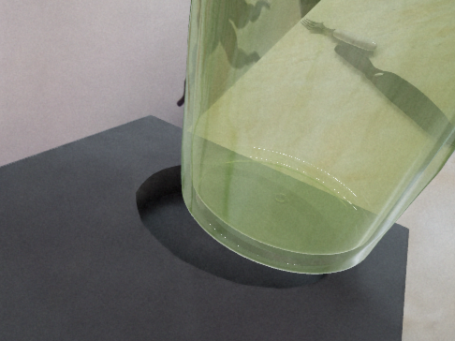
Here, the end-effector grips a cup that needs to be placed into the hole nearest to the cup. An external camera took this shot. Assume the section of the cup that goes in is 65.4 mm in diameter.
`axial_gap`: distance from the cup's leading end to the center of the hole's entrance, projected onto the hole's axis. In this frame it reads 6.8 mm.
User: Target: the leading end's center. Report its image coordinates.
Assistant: [277, 206]
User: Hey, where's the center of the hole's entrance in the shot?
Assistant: [240, 214]
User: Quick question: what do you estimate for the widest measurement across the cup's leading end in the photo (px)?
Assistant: 199 px
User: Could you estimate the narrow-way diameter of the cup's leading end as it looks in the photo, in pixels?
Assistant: 106 px
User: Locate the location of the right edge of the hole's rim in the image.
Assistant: [339, 250]
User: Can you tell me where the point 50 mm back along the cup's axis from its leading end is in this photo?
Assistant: [333, 53]
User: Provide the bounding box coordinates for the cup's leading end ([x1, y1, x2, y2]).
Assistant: [180, 155, 370, 277]
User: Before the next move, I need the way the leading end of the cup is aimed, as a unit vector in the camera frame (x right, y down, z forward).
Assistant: [-0.25, 0.83, 0.50]
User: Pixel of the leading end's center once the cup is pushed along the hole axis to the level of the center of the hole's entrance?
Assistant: [270, 223]
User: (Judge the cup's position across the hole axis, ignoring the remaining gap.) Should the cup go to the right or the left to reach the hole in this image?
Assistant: The left
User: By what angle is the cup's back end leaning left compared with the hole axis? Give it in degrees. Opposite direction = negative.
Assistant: +1
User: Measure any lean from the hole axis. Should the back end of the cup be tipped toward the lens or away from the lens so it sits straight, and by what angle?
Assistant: Away from the lens, 4°
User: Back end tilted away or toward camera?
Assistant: toward
